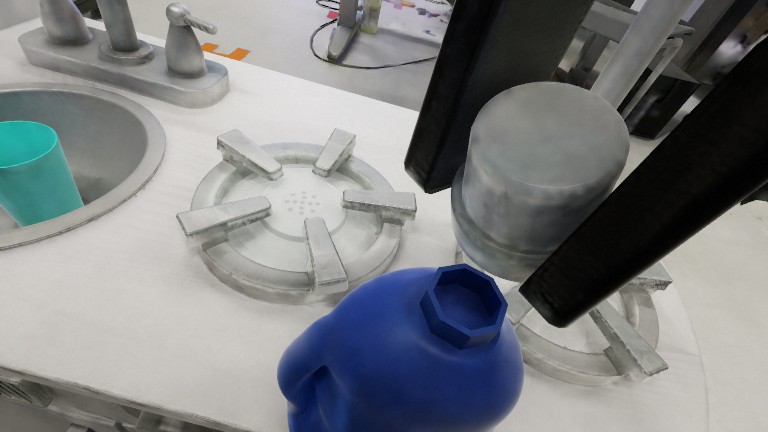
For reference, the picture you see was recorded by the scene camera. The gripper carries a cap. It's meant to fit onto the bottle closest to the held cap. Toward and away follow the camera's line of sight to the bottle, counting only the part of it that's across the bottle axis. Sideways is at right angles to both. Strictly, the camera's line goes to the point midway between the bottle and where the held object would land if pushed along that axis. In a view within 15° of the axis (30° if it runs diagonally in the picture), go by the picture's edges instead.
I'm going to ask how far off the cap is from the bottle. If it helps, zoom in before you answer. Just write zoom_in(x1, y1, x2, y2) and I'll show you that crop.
zoom_in(380, 20, 760, 400)
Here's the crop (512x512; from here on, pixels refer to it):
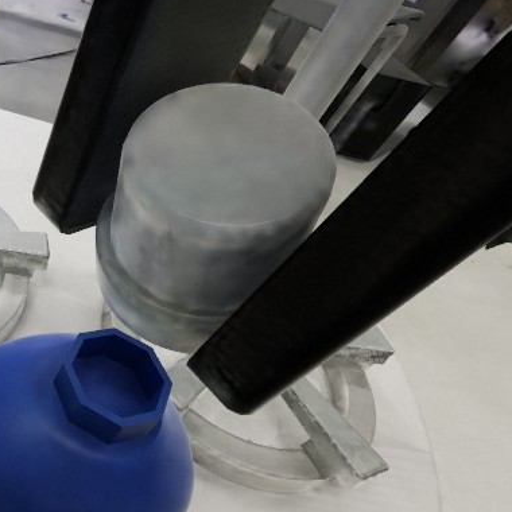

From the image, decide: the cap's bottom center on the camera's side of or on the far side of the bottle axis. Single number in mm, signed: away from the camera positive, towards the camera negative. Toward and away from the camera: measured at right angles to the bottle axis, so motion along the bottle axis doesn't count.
0

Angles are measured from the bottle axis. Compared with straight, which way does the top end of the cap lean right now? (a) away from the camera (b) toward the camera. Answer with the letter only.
b

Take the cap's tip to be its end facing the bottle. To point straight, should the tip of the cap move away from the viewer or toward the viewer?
toward

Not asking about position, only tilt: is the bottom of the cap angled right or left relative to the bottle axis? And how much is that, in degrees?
8° right

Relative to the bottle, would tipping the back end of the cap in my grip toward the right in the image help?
Yes
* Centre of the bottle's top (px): (118,373)
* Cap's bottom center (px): (188,267)
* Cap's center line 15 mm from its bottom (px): (208,203)
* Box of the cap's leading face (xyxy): [96, 192, 290, 356]
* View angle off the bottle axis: 40°
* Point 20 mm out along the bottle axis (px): (169,300)
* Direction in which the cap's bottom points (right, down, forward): [0.18, 0.47, 0.86]
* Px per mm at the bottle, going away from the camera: 4.5
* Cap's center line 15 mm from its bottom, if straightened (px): (250,178)
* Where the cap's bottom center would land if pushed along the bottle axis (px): (116,371)
